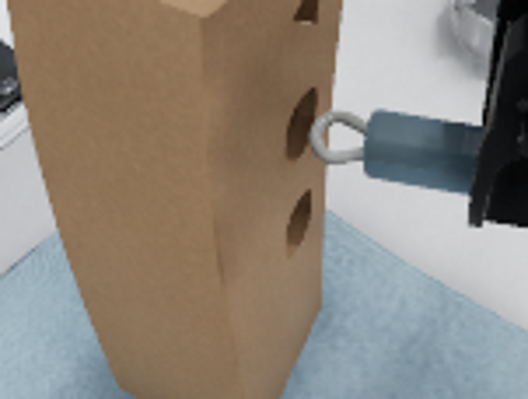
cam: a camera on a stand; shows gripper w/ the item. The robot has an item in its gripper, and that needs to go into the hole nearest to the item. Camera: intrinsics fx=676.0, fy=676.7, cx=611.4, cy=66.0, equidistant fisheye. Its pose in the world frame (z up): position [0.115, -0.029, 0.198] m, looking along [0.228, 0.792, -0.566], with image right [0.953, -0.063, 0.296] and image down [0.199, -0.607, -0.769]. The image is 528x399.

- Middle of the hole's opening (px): (301, 127)
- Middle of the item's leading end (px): (309, 131)
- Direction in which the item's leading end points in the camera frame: [-0.96, -0.18, -0.21]
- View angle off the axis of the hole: 72°
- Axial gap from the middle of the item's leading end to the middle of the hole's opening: 0.21 cm
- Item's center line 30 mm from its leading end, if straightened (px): (444, 176)
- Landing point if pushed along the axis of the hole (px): (301, 128)

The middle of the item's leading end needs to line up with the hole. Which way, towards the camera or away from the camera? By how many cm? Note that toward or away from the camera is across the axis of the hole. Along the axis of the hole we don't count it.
Hard to tell from this view: somewhere between 0.80 cm towards and 0.30 cm away. A closer look or another angle would help.

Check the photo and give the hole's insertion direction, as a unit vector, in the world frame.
[-0.99, 0.16, 0.00]

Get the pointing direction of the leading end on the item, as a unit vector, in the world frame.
[-1.00, 0.00, -0.03]

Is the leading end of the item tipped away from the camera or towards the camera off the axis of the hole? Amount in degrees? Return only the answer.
Towards, 5°

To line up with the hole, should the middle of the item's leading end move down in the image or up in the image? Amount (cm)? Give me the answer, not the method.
Up, 0.02 cm

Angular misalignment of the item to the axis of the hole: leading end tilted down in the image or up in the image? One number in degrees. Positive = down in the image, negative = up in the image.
8

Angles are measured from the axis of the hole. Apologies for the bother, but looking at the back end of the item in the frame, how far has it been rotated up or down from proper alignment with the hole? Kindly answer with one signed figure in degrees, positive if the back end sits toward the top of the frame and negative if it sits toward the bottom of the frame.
+8°
